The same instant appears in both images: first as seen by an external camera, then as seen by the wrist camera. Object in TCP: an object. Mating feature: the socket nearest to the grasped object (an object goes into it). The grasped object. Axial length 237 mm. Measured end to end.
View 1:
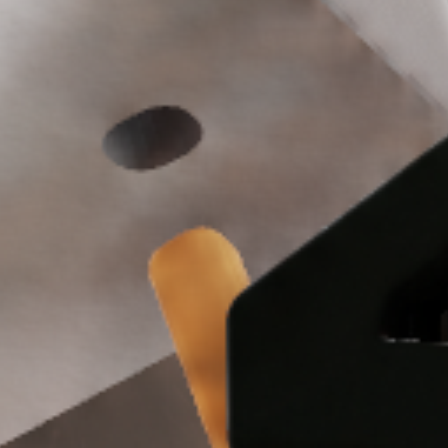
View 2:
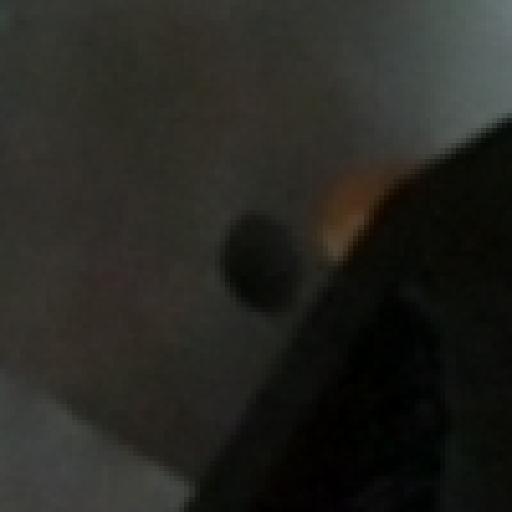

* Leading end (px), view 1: [189, 253]
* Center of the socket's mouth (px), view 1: [152, 139]
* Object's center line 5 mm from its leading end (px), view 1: [207, 298]
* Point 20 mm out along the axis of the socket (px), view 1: [208, 335]
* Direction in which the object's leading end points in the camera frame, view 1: [-0.33, -0.77, 0.55]
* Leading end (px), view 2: [350, 229]
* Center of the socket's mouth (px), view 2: [262, 262]
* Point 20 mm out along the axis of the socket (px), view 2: [416, 199]
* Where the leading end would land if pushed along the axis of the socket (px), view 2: [260, 266]
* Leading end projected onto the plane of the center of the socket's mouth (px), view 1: [156, 137]
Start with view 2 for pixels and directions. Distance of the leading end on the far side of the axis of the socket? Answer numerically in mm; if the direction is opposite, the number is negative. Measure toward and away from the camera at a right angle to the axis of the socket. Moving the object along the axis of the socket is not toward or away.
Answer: -0.3
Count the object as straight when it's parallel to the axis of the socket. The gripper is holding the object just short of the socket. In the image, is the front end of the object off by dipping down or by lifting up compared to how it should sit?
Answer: up
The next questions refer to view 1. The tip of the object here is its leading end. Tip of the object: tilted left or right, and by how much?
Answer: Left by 4°
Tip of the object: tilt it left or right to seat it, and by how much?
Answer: Right by 4°
